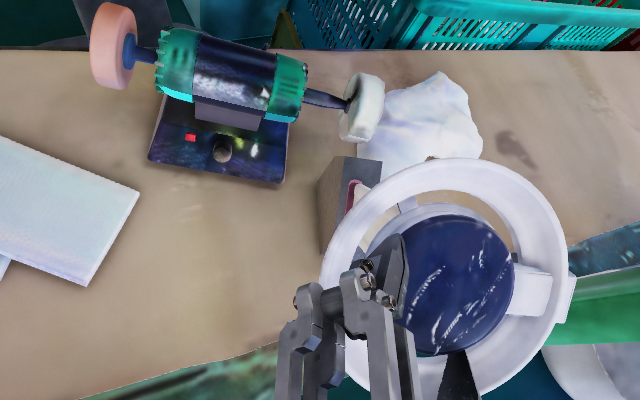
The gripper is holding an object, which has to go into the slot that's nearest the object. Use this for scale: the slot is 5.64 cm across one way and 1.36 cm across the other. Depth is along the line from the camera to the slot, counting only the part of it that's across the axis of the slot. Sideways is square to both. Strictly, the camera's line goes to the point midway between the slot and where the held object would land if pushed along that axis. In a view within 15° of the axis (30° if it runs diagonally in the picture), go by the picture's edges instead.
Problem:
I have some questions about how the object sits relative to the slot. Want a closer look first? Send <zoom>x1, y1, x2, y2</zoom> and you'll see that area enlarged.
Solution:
<zoom>310, 140, 490, 320</zoom>
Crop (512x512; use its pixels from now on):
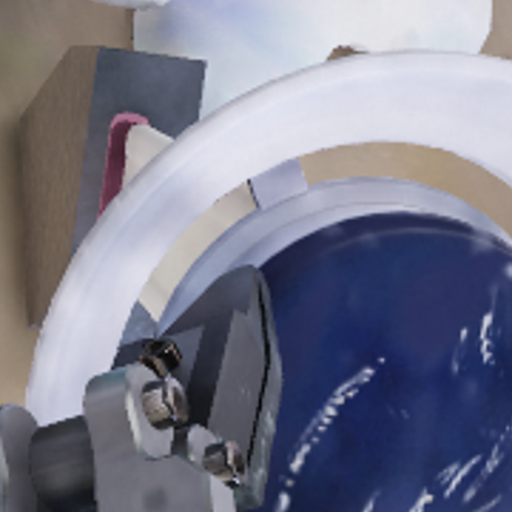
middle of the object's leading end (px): (131, 196)
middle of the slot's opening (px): (120, 197)
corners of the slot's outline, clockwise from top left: (113, 118), (148, 122), (127, 274), (92, 272)
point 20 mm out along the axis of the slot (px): (139, 205)
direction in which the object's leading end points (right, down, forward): [-0.14, -0.18, 0.97]

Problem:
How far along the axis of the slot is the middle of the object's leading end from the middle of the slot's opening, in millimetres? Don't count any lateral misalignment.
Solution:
Can't tell exactly from this far: about 0 to 9 mm. A closer look would settle it.
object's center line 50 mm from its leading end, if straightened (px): (185, 219)
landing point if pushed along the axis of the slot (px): (127, 195)

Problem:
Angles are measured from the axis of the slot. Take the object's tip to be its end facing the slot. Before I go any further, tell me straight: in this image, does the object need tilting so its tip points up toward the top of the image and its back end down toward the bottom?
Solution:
No

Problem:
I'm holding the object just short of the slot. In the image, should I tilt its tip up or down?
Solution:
Down

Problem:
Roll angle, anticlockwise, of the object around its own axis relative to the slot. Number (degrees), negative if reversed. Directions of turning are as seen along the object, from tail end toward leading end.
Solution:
0

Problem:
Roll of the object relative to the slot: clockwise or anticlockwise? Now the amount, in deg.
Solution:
0 degrees

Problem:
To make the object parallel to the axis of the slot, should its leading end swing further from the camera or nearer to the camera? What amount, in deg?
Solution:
nearer, 5 degrees

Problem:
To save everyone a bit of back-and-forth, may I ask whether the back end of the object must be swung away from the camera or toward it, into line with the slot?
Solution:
Away

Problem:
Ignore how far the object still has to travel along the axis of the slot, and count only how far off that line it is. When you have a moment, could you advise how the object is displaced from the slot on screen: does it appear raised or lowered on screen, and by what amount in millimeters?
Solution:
Raised, 2 mm

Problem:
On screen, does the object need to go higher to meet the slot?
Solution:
No

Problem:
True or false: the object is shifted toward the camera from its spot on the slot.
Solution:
False
